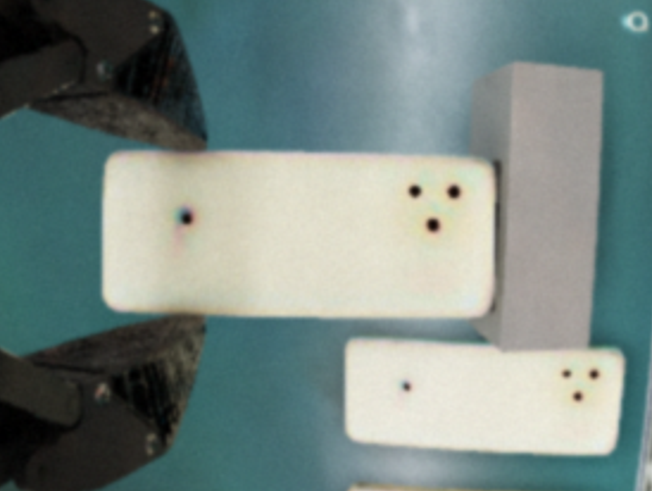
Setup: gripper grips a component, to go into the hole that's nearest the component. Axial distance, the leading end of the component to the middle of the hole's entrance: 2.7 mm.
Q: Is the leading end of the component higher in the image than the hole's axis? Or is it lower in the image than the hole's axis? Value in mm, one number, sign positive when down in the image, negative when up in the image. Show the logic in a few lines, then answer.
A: Leading end at (493, 237), hole at (493, 237)
Gap along the axis ≈ 2.7 mm
Pushed straight in, it lands at (501, 237)
Its miss has a component of 0.5 px up in the image
Scale that way ≈ 3.13 px/mm
Offset = 0.5 / 3.13 = 0.2 mm
Answer: -0.2
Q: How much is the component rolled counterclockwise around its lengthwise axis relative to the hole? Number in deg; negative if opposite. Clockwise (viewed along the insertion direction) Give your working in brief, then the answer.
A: Across its leading end, its midline runs from (491, 309) to (493, 165)
Matched to the hole, that would run from (490, 308) to (495, 164)
So it's rolled about 5° counterclockwise
Answer: 5
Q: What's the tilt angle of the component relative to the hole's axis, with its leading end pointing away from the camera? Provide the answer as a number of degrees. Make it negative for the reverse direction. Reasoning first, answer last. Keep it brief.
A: If it were straight, the component would be seen about 72° from end-on
It's seen about 76° from end-on
Its rear end leans 76 - 72 = 4° away from the camera, so its leading end points towards the camera
Answer: -4
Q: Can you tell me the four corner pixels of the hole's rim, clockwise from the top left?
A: (493, 160), (501, 160), (494, 316), (486, 311)
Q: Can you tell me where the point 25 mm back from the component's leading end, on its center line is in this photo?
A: (413, 236)
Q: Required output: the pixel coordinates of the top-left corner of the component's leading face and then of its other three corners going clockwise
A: (490, 166), (497, 164), (494, 310), (488, 307)
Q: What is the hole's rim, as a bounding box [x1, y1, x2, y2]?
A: [486, 160, 501, 316]
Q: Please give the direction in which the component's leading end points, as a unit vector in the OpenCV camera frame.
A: [0.99, 0.02, 0.16]
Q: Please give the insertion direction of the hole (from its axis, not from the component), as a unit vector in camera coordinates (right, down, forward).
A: [0.97, 0.02, 0.22]
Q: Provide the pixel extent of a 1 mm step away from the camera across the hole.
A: 0.9
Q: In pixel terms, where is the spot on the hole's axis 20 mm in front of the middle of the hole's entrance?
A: (433, 236)
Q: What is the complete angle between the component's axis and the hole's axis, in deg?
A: 4
